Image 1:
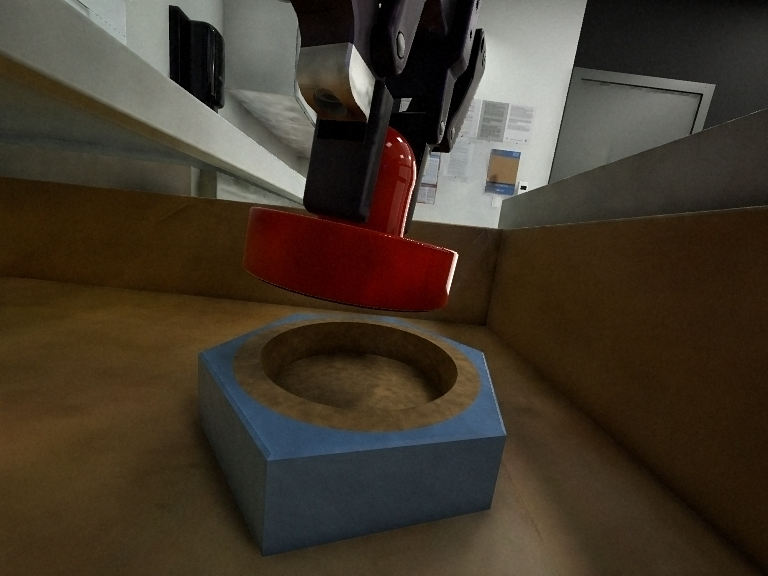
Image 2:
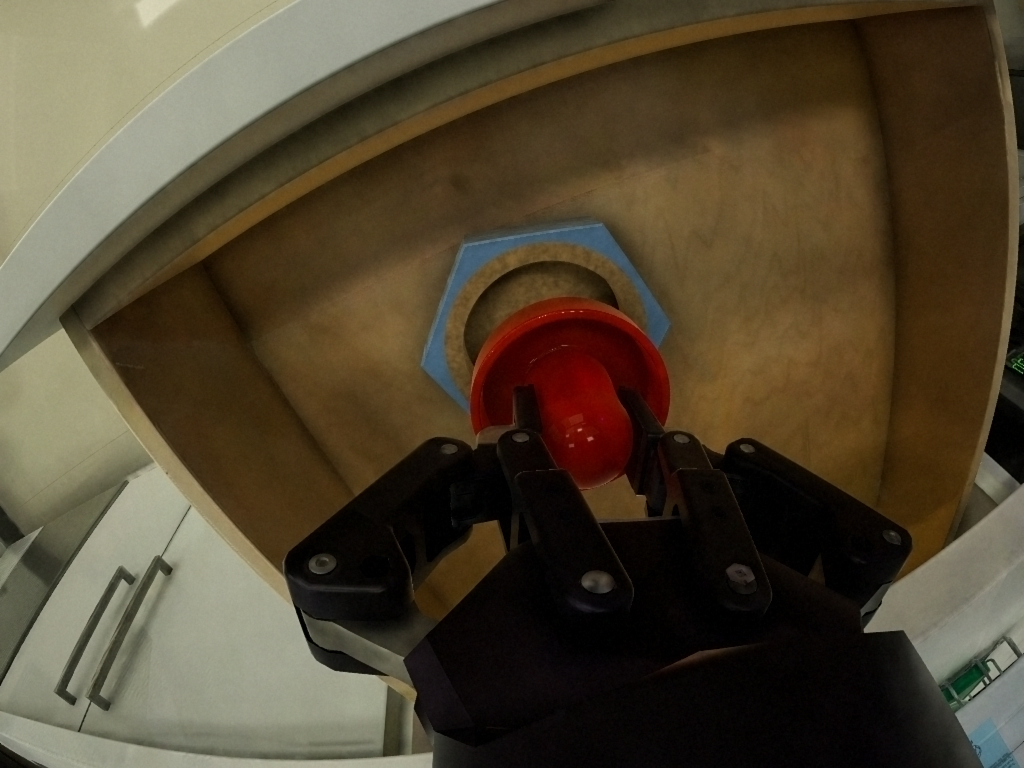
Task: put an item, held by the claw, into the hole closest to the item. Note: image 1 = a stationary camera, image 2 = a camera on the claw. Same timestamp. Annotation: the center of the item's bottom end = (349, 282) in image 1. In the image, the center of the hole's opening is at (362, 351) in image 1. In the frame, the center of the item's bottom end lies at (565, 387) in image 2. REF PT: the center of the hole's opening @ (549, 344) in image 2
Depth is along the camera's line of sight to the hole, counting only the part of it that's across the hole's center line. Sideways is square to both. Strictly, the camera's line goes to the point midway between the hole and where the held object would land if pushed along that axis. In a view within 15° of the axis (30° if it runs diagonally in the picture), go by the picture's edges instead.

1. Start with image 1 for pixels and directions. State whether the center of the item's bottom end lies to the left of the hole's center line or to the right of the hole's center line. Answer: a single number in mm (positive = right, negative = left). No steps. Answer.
-7.7

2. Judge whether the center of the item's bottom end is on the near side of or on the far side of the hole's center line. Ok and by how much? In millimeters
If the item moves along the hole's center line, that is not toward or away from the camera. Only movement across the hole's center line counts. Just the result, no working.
0.7 mm to the far side

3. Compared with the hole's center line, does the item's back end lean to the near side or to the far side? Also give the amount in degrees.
0°

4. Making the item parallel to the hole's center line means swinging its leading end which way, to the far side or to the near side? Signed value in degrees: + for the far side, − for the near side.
0

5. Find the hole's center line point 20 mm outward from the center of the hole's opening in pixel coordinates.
(367, 303)

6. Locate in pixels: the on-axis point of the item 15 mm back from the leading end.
(357, 244)

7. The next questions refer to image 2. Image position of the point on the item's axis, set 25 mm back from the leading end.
(575, 416)

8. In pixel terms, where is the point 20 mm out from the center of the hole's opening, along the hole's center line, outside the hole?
(556, 363)

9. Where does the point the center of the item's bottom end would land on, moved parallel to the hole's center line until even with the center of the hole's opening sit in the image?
(554, 359)

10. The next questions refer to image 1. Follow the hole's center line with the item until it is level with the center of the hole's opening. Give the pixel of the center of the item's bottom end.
(343, 349)

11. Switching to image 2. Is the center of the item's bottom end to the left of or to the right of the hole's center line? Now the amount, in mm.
0.2 mm right

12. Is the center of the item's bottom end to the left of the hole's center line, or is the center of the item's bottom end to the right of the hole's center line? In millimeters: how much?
0.2 mm right

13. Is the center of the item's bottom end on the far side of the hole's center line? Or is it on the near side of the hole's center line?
far side

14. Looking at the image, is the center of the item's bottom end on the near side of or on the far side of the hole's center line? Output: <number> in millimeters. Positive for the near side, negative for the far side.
-7.7
